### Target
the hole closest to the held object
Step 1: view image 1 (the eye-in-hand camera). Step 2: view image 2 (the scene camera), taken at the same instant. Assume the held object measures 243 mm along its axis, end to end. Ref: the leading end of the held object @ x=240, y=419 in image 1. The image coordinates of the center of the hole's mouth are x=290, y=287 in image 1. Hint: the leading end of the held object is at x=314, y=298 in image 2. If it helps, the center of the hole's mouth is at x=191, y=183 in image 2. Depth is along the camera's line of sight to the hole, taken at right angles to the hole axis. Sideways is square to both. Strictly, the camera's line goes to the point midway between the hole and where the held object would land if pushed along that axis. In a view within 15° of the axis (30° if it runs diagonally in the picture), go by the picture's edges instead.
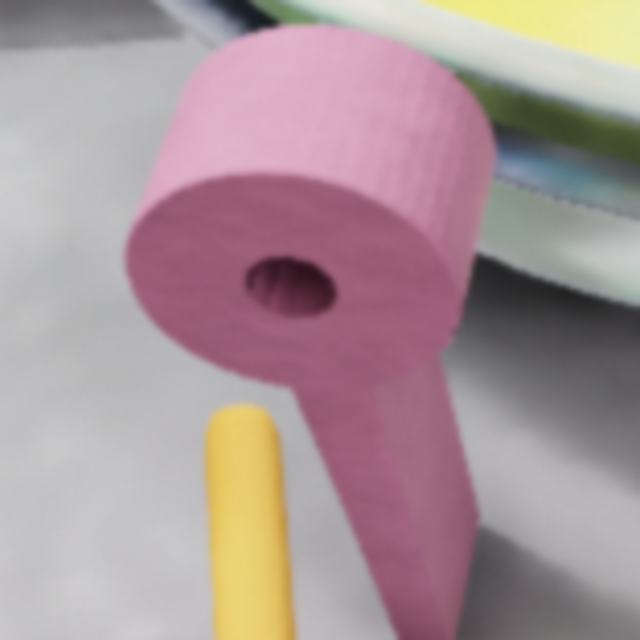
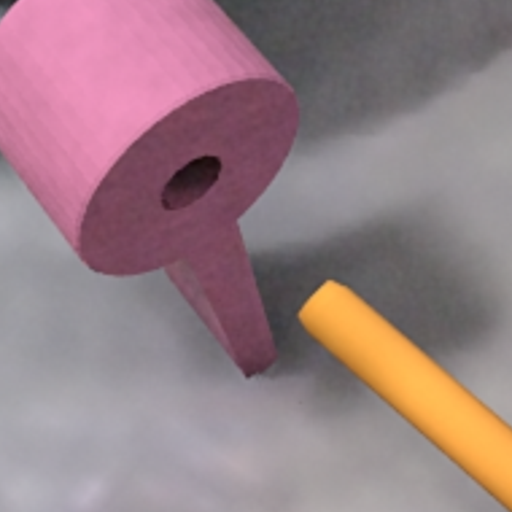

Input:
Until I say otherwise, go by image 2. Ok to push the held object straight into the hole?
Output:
No. Tilt the held object's rear end 9° left and 14° to the near side, pivoting on its leading end. Shift the held object 2 mm left and 5 mm to the far side. Then slide it straight in.
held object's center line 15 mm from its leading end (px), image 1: x=250, y=560
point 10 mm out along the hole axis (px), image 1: x=270, y=355
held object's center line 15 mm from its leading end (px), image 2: x=418, y=389
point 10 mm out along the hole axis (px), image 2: x=238, y=240
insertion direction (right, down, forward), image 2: [-0.52, -0.75, 0.40]
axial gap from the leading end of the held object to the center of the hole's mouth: 24 mm
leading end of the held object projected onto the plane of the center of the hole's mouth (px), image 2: x=193, y=152
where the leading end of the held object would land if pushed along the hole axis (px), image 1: x=291, y=247
